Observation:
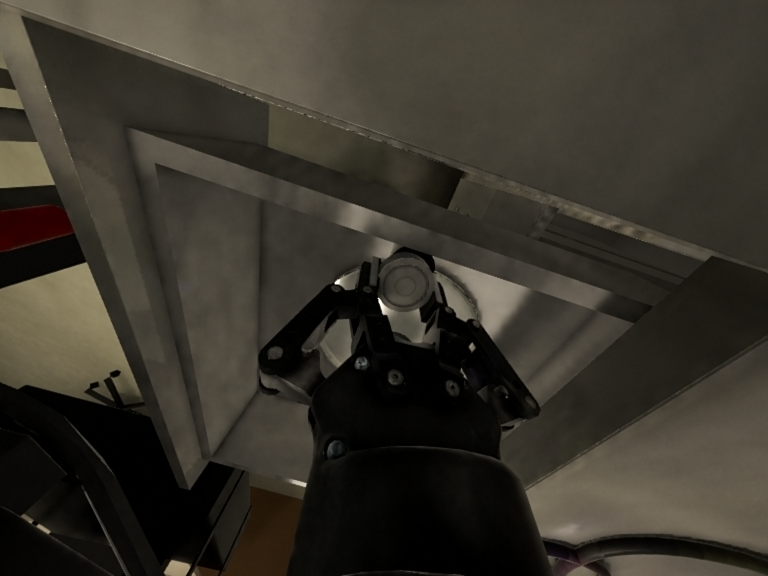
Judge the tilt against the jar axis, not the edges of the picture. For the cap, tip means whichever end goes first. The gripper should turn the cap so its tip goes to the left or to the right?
So the tip goes to the right.
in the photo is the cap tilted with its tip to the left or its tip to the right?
left
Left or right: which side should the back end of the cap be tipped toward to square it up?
Left
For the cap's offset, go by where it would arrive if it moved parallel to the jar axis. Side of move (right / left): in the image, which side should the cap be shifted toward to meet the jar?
Right
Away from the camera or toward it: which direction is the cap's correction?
Away from the camera.
